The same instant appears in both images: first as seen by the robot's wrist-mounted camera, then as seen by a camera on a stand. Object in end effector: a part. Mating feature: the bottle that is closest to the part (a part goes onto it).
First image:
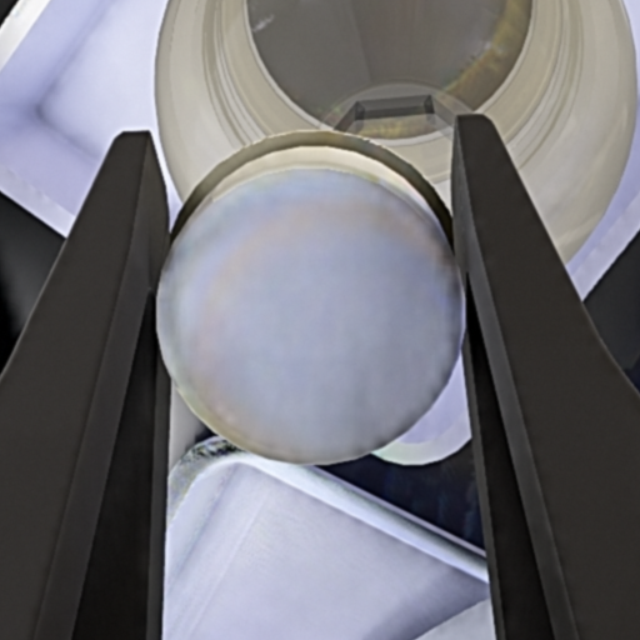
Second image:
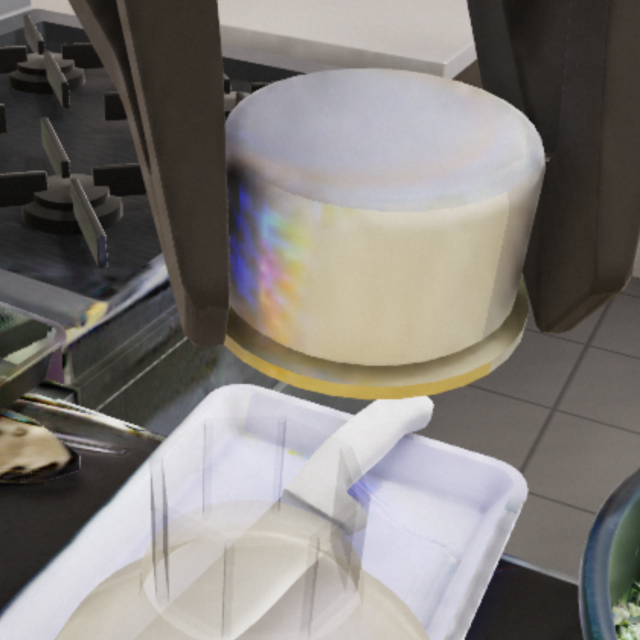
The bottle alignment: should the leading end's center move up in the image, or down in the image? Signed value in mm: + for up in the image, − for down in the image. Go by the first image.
2.2
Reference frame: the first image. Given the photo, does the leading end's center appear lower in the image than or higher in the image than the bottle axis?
lower
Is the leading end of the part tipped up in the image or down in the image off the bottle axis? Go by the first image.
down
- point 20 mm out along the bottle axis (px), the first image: (405, 257)
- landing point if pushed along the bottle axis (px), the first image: (323, 228)
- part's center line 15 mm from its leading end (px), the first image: (311, 310)
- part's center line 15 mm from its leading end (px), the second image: (378, 161)
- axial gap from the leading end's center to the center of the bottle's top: 21.3 mm
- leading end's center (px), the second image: (363, 298)
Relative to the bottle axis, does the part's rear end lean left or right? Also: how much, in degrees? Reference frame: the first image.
right, 2°
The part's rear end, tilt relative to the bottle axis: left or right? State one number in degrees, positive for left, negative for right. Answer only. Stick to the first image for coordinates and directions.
-2
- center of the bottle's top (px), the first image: (402, 211)
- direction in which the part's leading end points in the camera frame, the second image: [-0.01, 0.72, 0.70]
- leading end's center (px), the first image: (315, 280)
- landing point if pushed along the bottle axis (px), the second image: (343, 465)
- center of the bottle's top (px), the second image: (258, 475)
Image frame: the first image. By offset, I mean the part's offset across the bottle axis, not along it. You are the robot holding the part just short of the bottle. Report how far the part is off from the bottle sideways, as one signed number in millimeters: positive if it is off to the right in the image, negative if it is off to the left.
-9.9 mm
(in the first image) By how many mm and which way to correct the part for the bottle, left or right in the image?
9.9 mm right
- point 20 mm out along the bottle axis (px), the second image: (267, 318)
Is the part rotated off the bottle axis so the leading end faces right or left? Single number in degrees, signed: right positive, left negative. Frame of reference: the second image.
1
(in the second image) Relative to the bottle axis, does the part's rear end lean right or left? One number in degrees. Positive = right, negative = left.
-1
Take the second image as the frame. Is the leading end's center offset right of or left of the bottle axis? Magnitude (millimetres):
right, 9.5 mm
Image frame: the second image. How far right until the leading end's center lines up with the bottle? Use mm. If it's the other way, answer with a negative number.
-9.5
